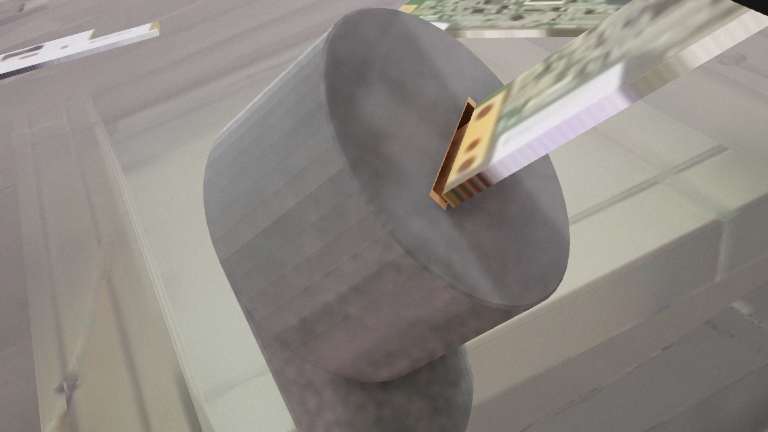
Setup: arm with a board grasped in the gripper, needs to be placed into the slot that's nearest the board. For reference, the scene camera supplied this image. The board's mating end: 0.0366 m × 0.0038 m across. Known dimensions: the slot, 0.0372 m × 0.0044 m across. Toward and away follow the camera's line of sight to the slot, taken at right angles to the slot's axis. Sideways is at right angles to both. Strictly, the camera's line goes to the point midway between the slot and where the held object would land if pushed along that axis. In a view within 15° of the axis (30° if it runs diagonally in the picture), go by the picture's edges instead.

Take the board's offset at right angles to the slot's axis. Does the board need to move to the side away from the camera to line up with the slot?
Yes
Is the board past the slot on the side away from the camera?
No
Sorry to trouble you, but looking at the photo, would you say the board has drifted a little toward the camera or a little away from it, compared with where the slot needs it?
toward
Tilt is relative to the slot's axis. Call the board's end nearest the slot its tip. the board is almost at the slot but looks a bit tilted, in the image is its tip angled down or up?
its tip is angled up.
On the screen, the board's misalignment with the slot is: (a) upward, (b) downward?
(b) downward
